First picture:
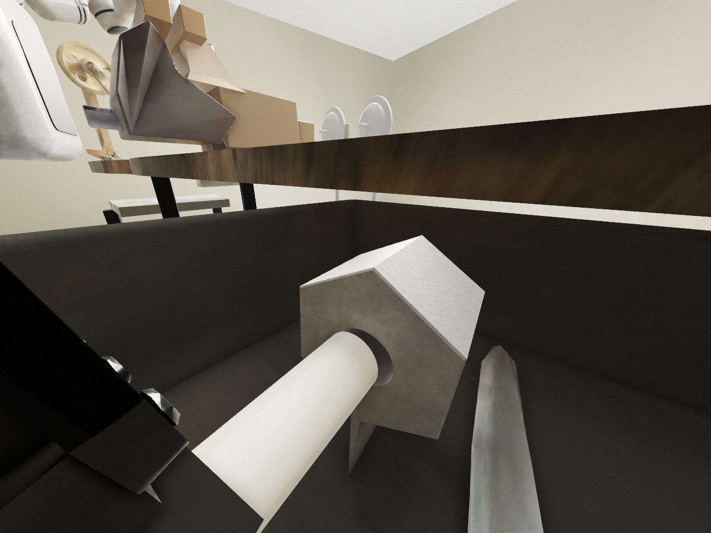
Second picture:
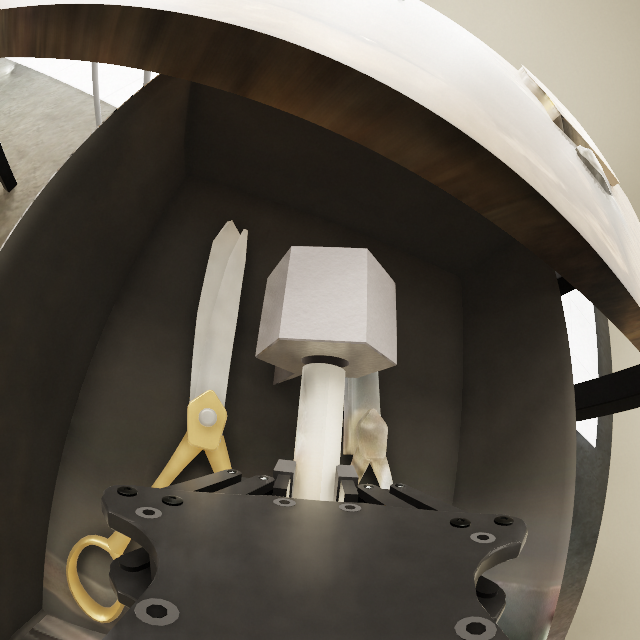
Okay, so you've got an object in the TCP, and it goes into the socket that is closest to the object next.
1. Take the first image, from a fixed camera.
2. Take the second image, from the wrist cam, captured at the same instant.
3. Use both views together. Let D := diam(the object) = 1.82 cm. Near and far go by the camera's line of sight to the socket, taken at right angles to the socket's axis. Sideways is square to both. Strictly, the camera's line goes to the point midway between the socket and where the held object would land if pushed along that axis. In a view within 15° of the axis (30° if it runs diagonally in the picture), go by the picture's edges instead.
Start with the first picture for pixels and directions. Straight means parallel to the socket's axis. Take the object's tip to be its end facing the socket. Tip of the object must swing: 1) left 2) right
1
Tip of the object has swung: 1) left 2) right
2
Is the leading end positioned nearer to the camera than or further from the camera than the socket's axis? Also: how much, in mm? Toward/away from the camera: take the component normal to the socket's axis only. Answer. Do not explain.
1 mm nearer
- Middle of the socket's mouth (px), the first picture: (362, 357)
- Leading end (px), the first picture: (352, 358)
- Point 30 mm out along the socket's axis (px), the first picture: (291, 442)
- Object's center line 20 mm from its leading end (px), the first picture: (304, 407)
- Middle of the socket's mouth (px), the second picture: (325, 362)
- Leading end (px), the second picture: (324, 369)
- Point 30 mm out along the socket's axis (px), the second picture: (319, 431)
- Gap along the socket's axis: 4 mm
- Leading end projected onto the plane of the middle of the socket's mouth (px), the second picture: (324, 360)
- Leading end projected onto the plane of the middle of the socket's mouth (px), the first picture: (359, 350)
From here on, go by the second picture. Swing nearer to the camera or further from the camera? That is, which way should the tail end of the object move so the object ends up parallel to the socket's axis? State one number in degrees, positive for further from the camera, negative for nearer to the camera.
+2.8
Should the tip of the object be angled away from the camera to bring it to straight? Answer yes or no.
no
